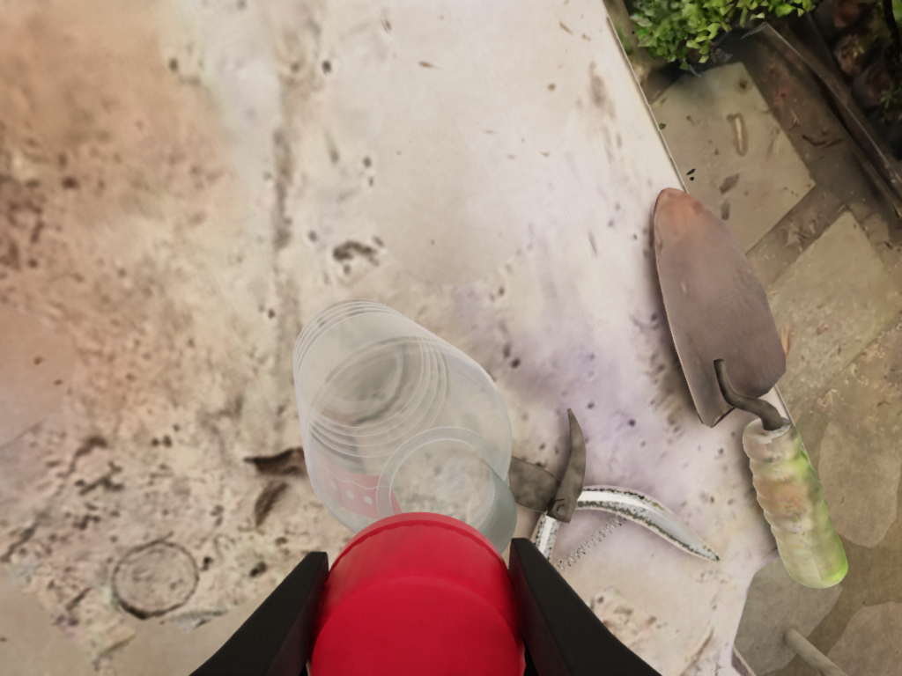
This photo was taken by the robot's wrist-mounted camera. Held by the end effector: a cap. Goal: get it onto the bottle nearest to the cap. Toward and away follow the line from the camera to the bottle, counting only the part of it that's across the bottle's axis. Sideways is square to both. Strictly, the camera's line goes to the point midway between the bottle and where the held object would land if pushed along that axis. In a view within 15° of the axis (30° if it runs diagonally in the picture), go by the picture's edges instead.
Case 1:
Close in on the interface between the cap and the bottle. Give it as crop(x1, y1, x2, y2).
crop(130, 276, 530, 676)
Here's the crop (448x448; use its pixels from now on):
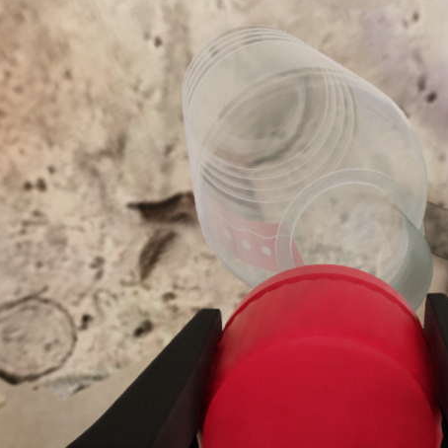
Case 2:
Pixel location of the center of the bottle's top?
(373, 275)
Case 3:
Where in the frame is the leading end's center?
(323, 362)
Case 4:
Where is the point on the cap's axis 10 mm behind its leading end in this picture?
(321, 405)
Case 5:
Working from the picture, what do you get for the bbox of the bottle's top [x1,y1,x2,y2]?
[310, 214, 433, 335]
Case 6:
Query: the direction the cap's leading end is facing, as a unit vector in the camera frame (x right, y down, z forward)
[-0.02, -0.17, 0.98]
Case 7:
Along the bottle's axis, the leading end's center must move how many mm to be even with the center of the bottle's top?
28.7 mm
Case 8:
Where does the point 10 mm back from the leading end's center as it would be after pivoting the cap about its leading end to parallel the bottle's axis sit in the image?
(339, 402)
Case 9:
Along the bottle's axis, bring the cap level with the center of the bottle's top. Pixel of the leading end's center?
(290, 279)
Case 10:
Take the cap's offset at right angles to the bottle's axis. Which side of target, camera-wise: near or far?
Near.
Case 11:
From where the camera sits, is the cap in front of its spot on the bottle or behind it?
in front
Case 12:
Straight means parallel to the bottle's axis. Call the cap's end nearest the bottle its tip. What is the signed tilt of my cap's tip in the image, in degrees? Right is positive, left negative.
13°
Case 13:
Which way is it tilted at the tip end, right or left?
right
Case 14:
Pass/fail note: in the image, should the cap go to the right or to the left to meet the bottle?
To the right
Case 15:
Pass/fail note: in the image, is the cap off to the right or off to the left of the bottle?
Off to the left
